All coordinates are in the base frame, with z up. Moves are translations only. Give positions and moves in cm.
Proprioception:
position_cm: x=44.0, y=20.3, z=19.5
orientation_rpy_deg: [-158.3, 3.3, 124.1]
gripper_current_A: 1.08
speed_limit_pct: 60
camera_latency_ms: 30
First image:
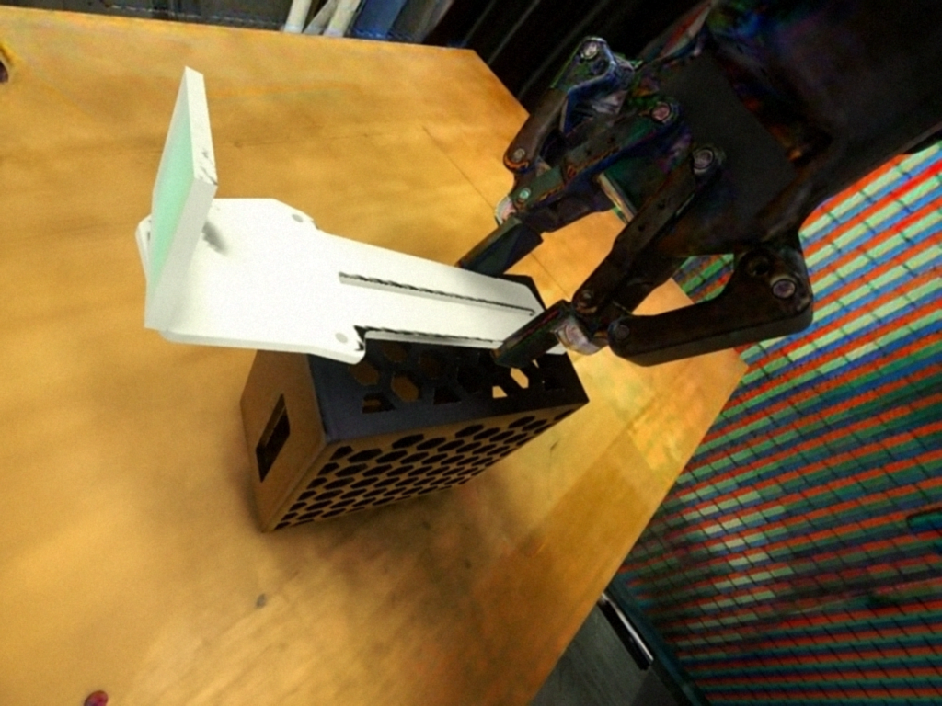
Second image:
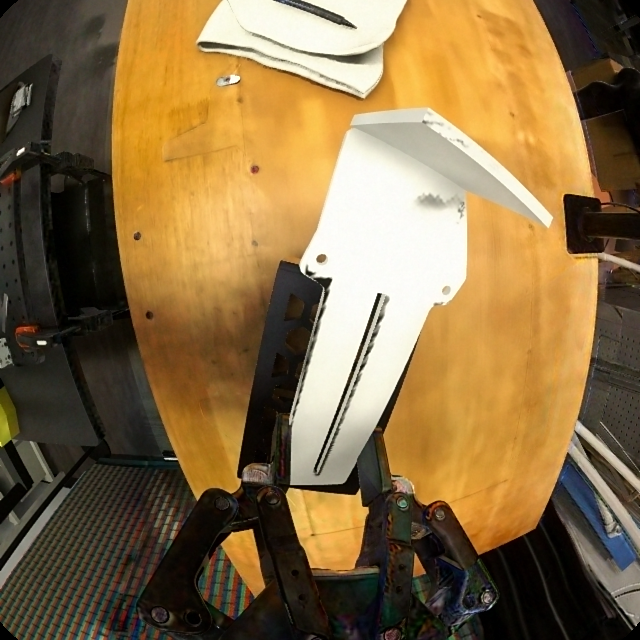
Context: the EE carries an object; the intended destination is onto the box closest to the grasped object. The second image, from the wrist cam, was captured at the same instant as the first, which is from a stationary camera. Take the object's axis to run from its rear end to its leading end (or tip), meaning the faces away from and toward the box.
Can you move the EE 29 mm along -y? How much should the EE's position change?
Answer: x=0.0, y=-2.9, z=0.0
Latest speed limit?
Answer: 60%
